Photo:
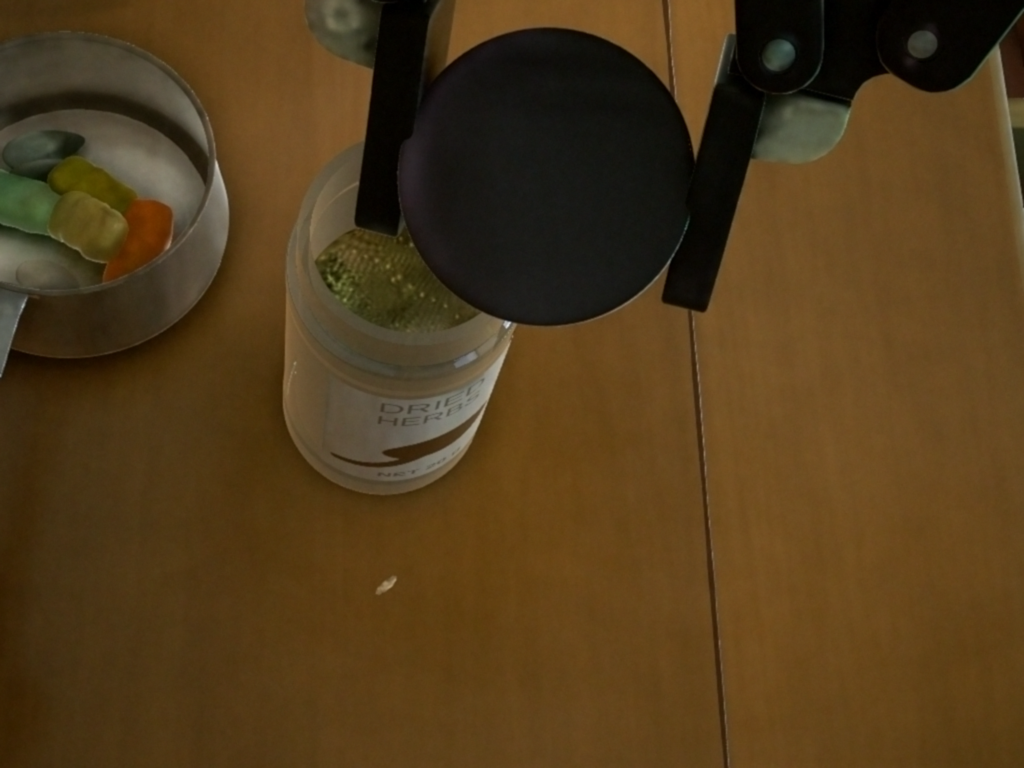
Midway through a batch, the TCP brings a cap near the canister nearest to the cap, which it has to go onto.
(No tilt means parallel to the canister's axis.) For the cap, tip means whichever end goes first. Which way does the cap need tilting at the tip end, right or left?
Left
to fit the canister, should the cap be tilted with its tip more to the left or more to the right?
left
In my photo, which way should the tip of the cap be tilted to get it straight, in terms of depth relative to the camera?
Toward the camera
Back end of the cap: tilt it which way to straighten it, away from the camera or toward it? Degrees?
Away from the camera, 24.3°
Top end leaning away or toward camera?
toward
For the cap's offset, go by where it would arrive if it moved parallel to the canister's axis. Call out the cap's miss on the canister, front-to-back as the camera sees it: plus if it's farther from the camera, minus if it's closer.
+4.6 mm
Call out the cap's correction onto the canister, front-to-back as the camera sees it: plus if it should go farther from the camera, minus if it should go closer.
-4.6 mm
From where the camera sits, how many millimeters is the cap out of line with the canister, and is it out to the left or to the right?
18.4 mm, to the right
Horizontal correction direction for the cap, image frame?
left
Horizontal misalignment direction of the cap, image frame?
right
